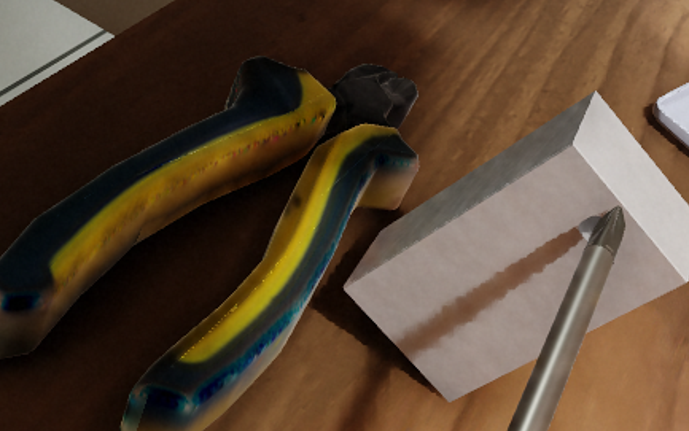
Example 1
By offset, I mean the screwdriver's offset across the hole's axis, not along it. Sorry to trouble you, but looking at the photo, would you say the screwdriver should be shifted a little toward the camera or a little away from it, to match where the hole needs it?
away
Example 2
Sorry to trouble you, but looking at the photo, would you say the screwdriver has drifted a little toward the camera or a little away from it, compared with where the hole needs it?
toward
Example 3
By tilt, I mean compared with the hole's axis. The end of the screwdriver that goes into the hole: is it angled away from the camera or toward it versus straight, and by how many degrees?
Toward the camera, 9.7°
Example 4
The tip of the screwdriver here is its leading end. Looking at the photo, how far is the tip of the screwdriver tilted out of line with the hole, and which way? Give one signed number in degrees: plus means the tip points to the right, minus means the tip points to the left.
3.1°
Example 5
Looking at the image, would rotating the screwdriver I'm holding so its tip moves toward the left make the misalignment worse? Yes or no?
No
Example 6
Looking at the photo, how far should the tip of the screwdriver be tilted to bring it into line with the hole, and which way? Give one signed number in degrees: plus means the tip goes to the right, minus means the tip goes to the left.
-3.1°
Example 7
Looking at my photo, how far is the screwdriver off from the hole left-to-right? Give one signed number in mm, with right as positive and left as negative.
+3 mm
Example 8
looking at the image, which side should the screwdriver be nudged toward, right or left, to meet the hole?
left
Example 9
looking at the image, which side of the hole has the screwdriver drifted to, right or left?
right
